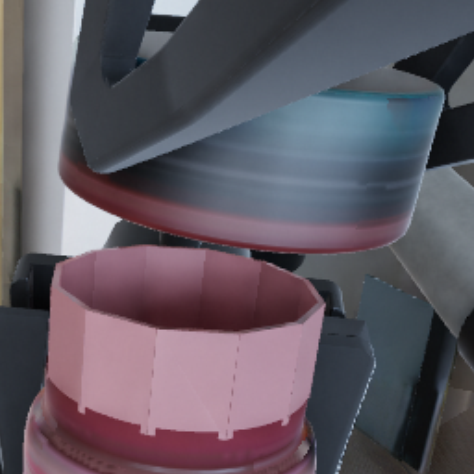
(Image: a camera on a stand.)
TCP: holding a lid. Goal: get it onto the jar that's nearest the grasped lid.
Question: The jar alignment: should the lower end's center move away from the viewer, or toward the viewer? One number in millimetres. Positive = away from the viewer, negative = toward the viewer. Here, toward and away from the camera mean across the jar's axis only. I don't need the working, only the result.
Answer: +13.9
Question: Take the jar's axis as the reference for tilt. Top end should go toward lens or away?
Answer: away
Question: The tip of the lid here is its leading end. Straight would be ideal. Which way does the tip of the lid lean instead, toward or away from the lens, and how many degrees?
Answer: Away from the lens, 4°
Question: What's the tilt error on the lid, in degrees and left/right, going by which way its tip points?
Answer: 4° left
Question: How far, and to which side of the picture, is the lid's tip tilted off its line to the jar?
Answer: 4° to the left
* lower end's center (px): (228, 195)
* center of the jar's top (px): (184, 281)
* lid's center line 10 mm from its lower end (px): (238, 142)
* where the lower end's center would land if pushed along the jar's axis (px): (214, 305)
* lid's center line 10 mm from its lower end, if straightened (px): (235, 141)
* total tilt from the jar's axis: 5°
